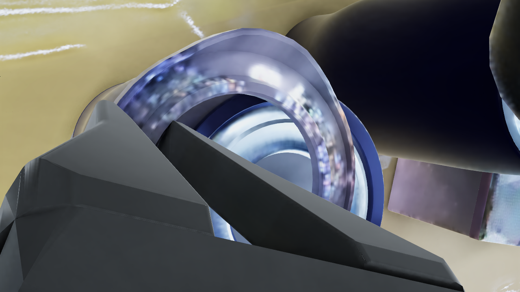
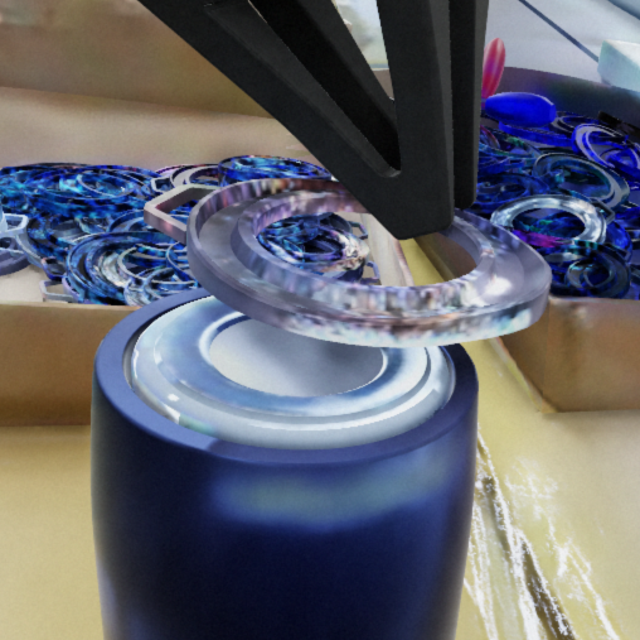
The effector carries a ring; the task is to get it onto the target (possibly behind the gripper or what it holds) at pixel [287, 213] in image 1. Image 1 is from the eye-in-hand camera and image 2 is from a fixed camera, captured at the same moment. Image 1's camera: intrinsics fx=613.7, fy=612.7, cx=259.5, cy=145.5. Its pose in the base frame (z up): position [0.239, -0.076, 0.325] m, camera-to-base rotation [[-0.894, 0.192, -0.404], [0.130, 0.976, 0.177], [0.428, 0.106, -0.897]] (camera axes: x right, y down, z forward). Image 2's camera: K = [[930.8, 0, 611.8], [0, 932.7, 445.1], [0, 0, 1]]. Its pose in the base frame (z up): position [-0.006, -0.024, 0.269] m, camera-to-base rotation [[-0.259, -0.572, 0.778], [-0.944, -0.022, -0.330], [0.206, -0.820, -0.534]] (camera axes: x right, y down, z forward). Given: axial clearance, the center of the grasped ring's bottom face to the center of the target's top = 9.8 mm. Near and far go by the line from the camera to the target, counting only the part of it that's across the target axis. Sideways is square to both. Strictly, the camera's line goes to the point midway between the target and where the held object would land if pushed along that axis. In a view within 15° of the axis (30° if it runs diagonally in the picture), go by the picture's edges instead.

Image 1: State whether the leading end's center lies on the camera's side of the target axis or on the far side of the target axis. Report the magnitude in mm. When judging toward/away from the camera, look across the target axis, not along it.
24 mm to the camera's side
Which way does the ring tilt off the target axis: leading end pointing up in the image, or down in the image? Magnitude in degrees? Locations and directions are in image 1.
0 deg
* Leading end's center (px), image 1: (229, 192)
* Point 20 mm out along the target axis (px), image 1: (324, 230)
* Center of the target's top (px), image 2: (293, 348)
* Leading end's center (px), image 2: (358, 264)
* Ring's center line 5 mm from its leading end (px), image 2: (360, 242)
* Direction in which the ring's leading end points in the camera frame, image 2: [-0.21, 0.82, 0.53]
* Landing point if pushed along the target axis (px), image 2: (355, 305)
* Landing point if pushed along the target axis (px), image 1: (214, 185)
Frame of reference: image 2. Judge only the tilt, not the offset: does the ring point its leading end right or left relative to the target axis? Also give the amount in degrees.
0 deg
